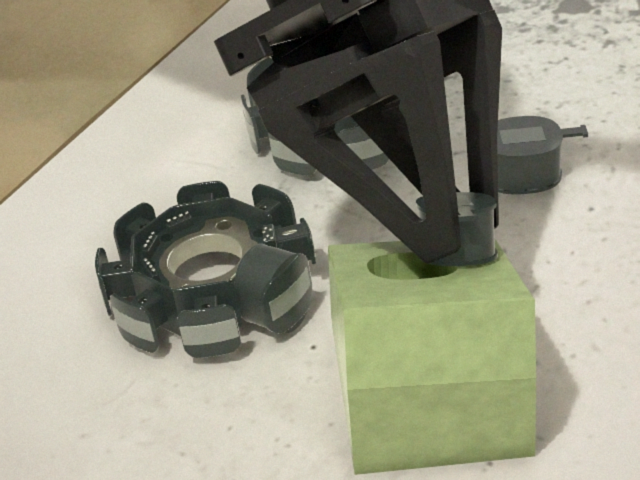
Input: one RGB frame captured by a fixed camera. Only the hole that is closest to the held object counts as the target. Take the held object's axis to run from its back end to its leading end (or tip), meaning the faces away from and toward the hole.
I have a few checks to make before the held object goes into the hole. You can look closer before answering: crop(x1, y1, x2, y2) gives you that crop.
crop(300, 90, 610, 400)
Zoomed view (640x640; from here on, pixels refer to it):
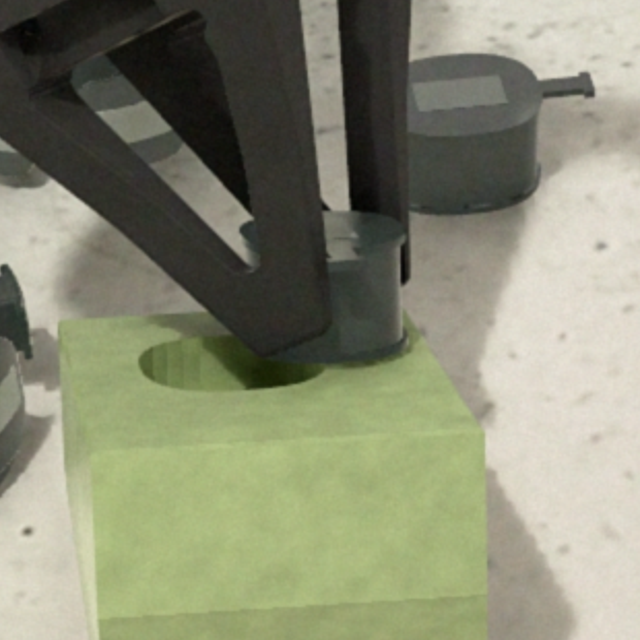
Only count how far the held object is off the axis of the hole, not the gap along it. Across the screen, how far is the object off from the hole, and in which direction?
16.5 mm to the right
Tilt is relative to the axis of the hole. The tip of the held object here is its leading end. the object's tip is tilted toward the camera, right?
yes
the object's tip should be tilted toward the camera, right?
no
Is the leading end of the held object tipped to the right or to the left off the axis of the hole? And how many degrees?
right, 0.3°
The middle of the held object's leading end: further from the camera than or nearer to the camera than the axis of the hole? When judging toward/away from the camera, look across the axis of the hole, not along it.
further
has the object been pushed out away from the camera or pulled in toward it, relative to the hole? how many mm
pushed out away from the camera, 10.0 mm
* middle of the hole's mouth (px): (231, 362)
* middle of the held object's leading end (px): (325, 342)
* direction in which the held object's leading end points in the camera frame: [0.05, 0.97, 0.22]
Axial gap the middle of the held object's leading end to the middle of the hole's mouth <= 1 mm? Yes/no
yes
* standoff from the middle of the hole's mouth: 0.4 mm
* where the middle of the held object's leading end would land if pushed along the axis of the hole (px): (325, 344)
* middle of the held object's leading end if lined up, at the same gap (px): (231, 359)
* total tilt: 1.7°
